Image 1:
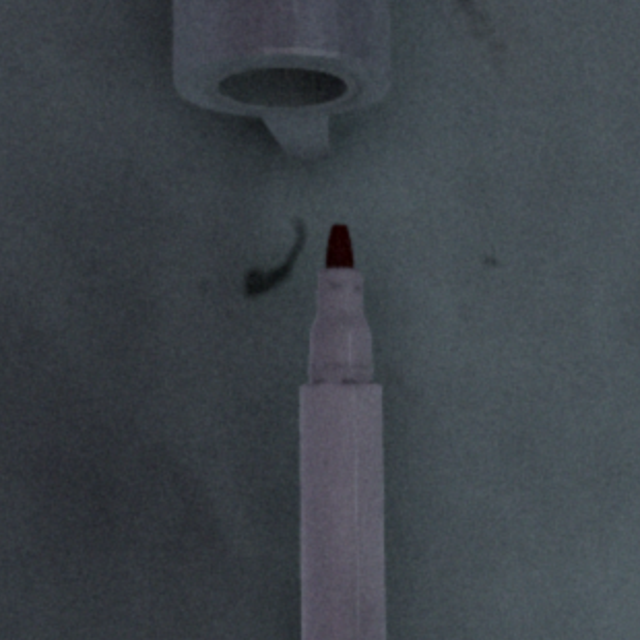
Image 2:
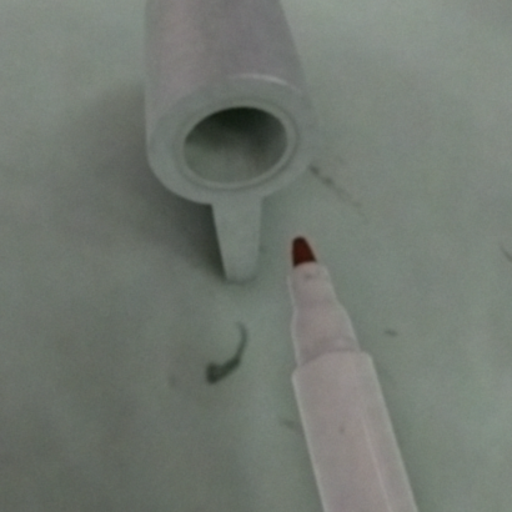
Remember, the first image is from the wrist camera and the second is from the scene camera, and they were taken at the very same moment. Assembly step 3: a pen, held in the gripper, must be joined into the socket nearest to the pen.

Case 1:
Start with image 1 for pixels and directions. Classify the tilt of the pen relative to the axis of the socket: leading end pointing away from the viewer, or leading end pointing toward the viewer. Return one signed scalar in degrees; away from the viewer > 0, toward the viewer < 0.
0
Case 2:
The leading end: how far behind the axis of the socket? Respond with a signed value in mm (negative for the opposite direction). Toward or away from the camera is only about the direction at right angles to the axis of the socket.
2.3
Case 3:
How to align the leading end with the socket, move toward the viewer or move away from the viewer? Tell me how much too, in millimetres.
toward, 2.3 mm
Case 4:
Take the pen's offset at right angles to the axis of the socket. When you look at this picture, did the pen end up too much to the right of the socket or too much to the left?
right
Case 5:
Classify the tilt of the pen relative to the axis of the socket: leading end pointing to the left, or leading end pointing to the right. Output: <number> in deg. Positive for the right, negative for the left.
0
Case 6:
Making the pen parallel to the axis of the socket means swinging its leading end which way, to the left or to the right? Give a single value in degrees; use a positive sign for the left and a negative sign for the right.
0
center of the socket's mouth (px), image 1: (283, 88)
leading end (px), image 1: (339, 224)
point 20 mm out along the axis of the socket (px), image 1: (285, 264)
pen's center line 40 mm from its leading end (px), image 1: (342, 583)
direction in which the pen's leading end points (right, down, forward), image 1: [-0.01, -1.00, 0.10]
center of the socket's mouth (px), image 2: (235, 147)
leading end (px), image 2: (298, 239)
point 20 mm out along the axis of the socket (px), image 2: (259, 265)
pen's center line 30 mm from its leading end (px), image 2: (358, 468)
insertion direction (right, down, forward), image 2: [-0.27, -0.84, 0.47]
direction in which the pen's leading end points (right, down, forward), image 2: [-0.27, -0.84, 0.47]
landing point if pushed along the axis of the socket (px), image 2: (277, 156)
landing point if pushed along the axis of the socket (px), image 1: (336, 94)
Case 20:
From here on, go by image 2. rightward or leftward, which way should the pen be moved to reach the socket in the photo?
leftward
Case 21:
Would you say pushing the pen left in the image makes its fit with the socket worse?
No
